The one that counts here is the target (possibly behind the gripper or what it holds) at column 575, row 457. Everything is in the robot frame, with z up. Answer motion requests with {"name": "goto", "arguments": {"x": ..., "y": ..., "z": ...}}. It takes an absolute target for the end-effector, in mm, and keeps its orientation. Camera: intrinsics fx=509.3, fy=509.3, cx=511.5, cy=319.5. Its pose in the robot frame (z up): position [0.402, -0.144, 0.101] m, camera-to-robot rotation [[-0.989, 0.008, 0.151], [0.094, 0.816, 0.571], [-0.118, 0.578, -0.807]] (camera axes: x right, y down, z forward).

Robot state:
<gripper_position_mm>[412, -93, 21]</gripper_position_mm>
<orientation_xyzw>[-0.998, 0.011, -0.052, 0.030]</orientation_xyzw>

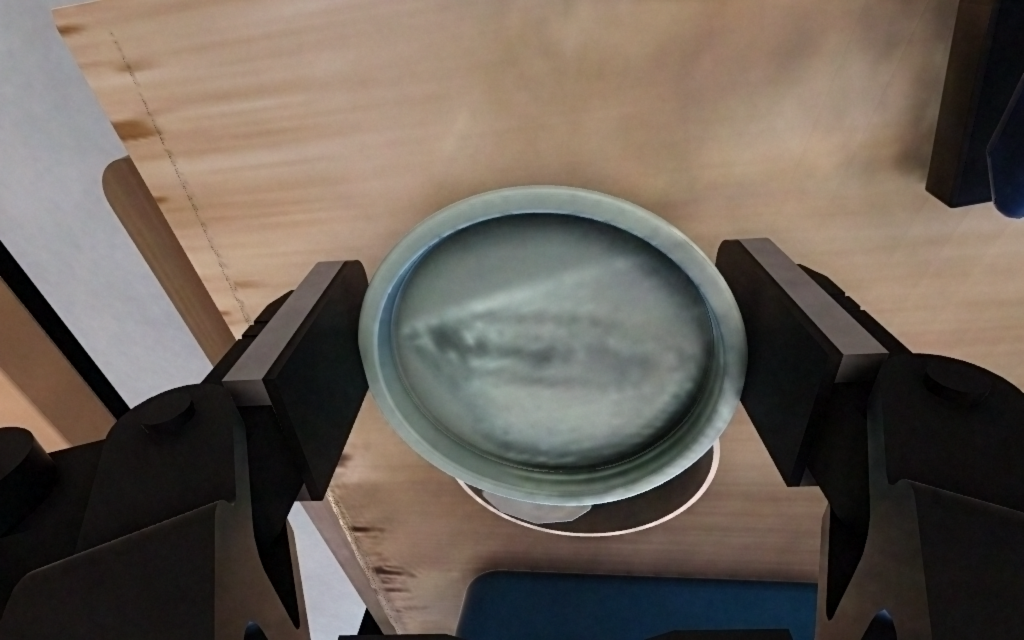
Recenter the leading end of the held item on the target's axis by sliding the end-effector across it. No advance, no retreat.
{"name": "goto", "arguments": {"x": 407, "y": -59, "z": 21}}
